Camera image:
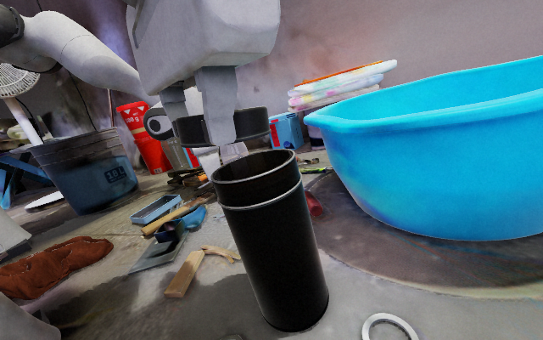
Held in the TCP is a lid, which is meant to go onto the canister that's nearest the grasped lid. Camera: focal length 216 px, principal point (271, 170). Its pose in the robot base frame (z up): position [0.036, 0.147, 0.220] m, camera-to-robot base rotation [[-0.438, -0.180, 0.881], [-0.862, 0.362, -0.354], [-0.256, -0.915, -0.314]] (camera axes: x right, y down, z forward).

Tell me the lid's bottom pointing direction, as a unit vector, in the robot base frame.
[0.03, 0.13, -0.99]
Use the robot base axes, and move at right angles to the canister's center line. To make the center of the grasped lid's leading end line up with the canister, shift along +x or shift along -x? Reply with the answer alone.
-x
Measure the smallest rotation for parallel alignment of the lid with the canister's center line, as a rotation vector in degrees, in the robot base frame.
[-8, 2, 0]
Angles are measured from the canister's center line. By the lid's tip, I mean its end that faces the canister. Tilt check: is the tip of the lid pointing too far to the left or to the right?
left
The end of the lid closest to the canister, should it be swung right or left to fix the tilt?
It should be swung right.
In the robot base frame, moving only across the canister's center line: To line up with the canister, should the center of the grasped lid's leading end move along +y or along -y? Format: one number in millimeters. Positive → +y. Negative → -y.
-11.2
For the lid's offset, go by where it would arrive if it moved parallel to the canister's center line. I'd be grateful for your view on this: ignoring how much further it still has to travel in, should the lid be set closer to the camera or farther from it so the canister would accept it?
closer
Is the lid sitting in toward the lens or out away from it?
out
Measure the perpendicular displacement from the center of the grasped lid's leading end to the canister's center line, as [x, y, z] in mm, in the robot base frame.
[-17.1, -11.2, 0.0]
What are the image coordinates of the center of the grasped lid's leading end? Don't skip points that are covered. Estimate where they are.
(227, 137)
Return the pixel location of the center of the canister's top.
(252, 162)
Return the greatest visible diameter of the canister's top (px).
88
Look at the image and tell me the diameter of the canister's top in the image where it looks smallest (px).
23
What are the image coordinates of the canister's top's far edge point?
(248, 154)
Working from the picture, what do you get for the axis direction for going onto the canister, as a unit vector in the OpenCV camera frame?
[0.26, 0.91, 0.31]
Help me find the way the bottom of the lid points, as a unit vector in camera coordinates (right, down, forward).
[0.13, 0.95, 0.29]
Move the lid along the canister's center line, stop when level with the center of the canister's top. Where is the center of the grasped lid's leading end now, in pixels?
(236, 164)
